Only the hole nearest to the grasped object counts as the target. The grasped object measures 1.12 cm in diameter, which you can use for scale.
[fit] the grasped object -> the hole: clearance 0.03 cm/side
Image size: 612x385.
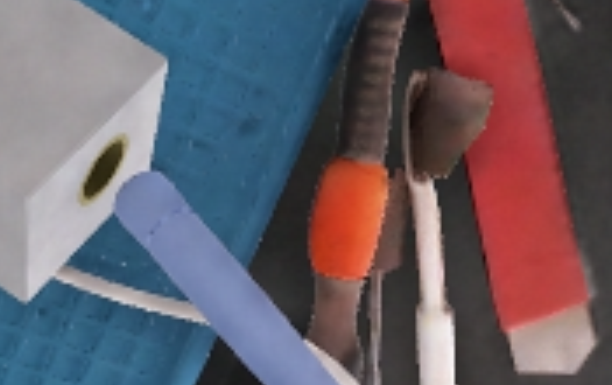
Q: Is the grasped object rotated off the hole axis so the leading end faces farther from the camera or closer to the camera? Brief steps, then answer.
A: If it were straight, the grasped object would be seen about 74° from end-on
It's seen about 60° from end-on
Its back end leans 74 - 60 = 14° closer to the camera, so its leading end points farther from the camera
Final answer: Farther

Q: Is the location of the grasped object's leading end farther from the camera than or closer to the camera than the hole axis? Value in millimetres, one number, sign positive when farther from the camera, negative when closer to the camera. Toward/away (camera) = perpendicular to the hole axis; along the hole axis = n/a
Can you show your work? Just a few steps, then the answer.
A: Leading end at [134, 189], hole at [103, 170]
Gap along the axis ≈ 6.5 mm
Pushed straight in, it lands at [104, 169]
Its miss has a component of 0.2 px farther from the camera
Scale that way ≈ 1.83 px/mm
Offset = 0.2 / 1.83 = 0.1 mm
Final answer: 0.1

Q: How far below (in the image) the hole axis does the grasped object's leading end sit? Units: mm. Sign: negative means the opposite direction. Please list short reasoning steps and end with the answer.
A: Leading end at [134, 189], hole at [103, 170]
Gap along the axis ≈ 6.5 mm
Pushed straight in, it lands at [104, 169]
Its miss has a component of 0.9 px up in the image
Scale that way ≈ 5.71 px/mm
Offset = 0.9 / 5.71 = 0.2 mm
Final answer: -0.2

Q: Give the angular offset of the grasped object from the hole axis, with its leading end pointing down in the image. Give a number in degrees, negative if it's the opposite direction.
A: -14
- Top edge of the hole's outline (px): [122, 141]
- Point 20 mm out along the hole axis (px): [197, 232]
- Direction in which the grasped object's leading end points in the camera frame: [-0.62, -0.73, 0.30]
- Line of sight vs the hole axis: 72 deg
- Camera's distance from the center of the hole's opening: 19.6 cm
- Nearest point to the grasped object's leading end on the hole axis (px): [134, 190]
